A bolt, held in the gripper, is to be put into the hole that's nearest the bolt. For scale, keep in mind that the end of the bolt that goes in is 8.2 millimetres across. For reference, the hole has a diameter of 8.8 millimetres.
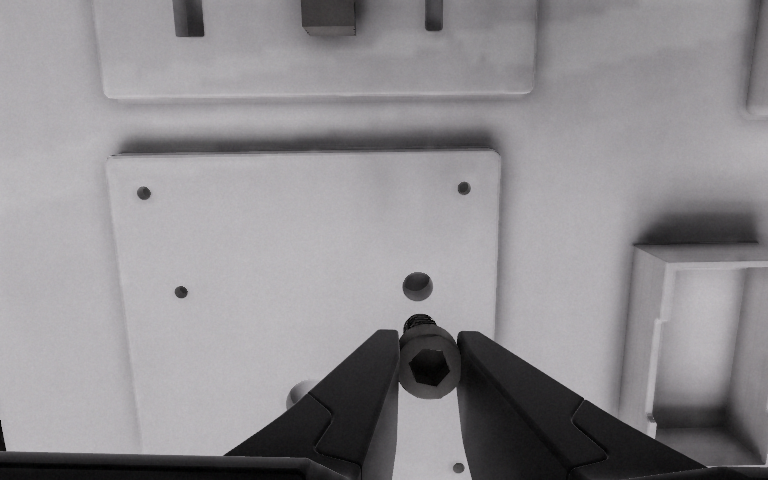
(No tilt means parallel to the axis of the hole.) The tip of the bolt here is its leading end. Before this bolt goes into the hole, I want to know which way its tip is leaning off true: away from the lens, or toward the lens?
Away from the lens

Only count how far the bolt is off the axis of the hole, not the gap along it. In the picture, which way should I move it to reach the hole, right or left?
right

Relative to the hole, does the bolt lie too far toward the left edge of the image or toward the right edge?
It lies too far toward the left edge.
